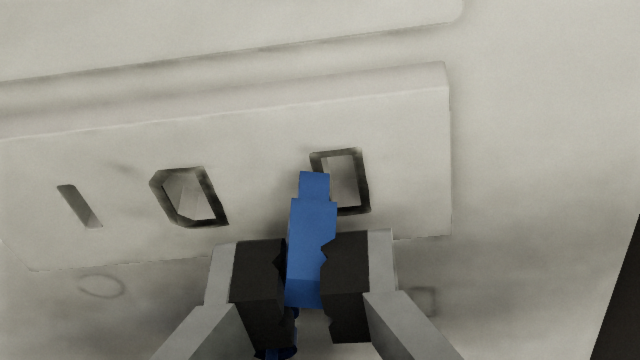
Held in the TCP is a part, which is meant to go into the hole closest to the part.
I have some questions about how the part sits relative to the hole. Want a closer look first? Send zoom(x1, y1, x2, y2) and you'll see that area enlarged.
zoom(230, 60, 460, 290)
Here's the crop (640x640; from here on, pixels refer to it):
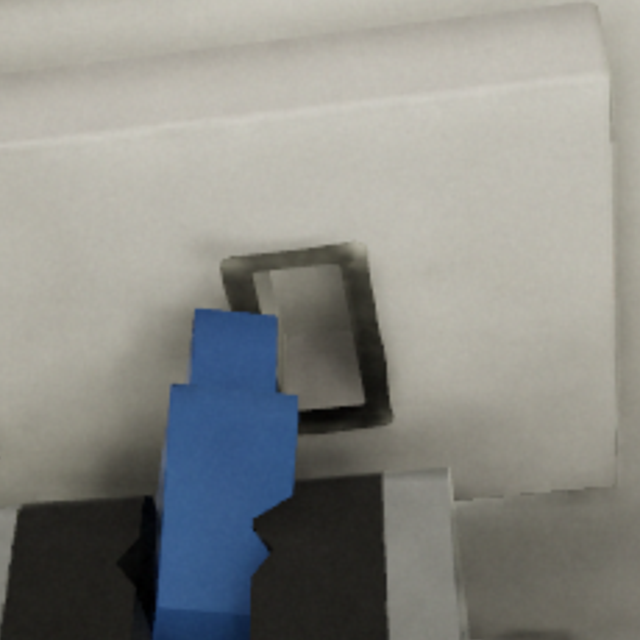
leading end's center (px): (224, 390)
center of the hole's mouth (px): (311, 344)
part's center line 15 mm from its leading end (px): (218, 531)
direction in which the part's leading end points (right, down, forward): [0.02, -0.70, 0.71]
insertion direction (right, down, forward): [0.01, -0.75, 0.66]
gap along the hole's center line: 0.40 cm
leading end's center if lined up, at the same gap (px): (311, 381)
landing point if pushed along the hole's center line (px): (224, 353)
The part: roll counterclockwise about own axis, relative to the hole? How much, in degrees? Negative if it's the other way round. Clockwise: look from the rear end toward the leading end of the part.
-16
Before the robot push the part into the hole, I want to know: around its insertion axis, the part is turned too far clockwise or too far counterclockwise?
Too far clockwise
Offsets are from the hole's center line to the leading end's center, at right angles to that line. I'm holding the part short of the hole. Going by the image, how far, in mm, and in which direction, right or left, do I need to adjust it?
7.2 mm, right
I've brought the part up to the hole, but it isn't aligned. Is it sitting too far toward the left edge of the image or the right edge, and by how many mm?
The left edge, 7.2 mm
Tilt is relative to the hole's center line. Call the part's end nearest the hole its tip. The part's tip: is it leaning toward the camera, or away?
away
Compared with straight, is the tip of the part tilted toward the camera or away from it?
The tip is tilted 4° away from the camera.
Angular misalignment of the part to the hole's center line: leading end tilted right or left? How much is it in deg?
right, 1°
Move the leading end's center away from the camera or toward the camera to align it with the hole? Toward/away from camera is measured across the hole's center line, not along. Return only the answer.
toward
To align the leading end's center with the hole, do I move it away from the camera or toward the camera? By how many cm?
toward, 0.12 cm
